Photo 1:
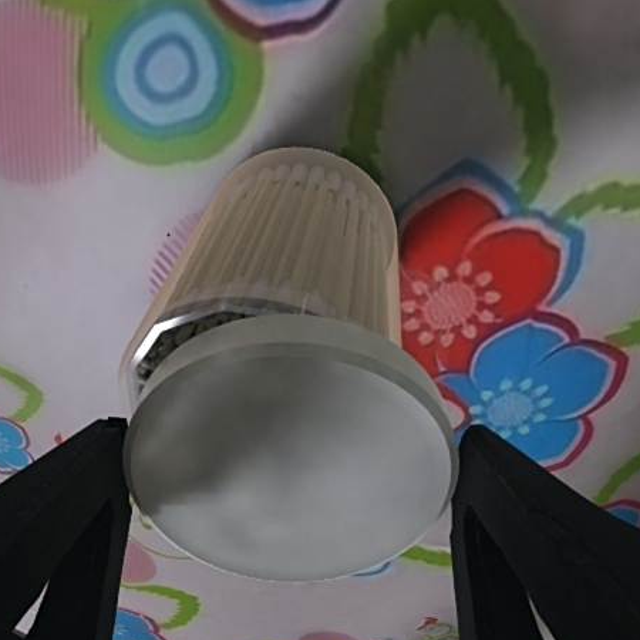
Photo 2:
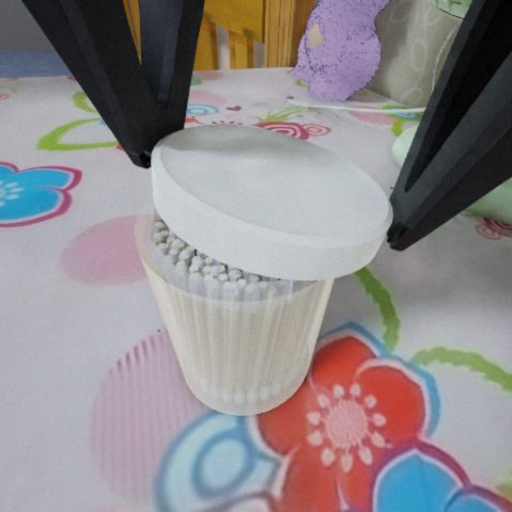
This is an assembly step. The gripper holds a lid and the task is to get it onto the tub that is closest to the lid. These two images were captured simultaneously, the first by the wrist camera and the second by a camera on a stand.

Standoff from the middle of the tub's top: 7 mm
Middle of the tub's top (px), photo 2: (247, 217)
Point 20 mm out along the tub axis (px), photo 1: (234, 506)
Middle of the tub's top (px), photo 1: (256, 419)
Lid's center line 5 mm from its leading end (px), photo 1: (291, 472)
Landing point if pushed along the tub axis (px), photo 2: (274, 224)
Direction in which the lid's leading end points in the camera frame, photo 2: [-0.27, 0.76, 0.60]
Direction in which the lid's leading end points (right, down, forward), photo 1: [0.00, -0.37, 0.93]
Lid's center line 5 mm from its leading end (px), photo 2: (280, 184)

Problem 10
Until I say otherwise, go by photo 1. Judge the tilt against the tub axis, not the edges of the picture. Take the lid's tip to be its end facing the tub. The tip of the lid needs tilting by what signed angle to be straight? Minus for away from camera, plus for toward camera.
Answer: +8°

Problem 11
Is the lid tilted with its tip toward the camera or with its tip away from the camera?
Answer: It's tilted 8° with its tip away from the camera.
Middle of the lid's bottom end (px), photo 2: (275, 202)

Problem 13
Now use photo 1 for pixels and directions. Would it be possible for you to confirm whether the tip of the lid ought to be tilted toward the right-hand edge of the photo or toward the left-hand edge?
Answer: It ought to be tilted toward the right-hand edge.

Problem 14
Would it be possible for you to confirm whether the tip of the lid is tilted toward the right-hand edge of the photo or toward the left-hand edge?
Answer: It is tilted toward the left-hand edge.
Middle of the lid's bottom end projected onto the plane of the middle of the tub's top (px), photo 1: (297, 424)
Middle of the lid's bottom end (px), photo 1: (292, 452)

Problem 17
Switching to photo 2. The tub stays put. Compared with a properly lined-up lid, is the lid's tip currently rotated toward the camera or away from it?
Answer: The tip is rotated 5° toward the camera.

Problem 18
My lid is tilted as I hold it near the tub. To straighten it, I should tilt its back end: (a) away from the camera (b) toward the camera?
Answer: b

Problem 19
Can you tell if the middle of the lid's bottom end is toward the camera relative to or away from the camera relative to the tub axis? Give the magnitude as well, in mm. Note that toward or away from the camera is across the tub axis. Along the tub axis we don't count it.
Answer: Toward, 2 mm
